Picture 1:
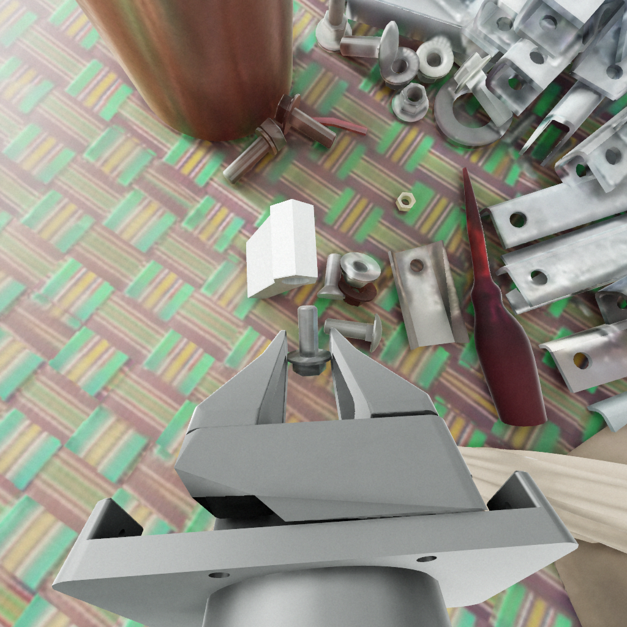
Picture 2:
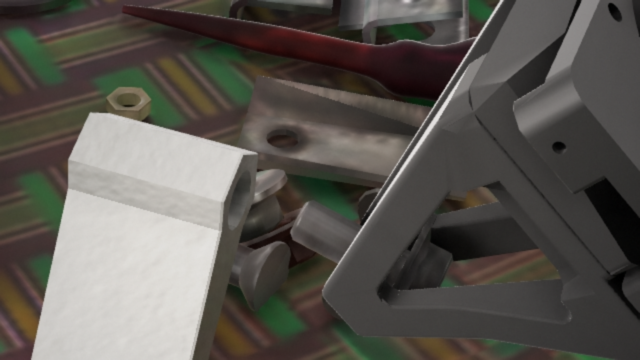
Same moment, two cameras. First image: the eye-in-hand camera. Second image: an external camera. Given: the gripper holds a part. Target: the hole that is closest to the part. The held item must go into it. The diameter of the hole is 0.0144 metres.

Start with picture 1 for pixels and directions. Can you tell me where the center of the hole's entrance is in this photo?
(295,281)
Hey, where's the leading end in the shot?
(307,306)
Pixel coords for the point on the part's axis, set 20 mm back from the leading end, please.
(308,343)
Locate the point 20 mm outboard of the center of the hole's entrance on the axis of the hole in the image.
(297,319)
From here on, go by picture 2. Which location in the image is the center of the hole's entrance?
(239,200)
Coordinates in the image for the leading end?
(298,217)
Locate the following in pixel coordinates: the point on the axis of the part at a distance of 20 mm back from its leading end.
(375,258)
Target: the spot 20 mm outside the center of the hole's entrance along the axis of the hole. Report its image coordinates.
(322,222)
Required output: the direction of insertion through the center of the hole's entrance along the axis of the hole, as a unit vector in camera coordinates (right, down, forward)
[-0.94, -0.25, 0.22]
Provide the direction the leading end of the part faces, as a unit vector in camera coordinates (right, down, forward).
[-0.88, -0.47, 0.07]
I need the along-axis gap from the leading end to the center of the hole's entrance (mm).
12.7 mm
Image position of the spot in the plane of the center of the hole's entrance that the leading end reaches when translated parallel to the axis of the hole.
(247,203)
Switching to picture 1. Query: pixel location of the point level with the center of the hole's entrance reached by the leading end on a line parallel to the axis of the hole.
(306,282)
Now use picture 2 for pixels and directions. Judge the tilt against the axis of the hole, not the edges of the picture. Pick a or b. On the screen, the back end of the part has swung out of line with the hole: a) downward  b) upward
a
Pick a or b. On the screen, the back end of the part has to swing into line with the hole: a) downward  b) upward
b
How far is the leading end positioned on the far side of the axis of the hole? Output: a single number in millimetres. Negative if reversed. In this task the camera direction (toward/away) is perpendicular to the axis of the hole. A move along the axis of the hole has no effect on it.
+7.2
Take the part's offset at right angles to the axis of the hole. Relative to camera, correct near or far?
Near
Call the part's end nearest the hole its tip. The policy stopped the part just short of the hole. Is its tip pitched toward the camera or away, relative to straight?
Its tip is pitched toward the camera.
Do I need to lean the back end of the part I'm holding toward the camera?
Yes.
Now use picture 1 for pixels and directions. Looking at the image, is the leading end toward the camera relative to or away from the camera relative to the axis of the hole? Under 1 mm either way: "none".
Away
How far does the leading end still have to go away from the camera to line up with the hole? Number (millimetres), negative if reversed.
-4.7
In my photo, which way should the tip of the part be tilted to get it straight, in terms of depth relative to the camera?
Away from the camera
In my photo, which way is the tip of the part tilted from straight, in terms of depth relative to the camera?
Toward the camera
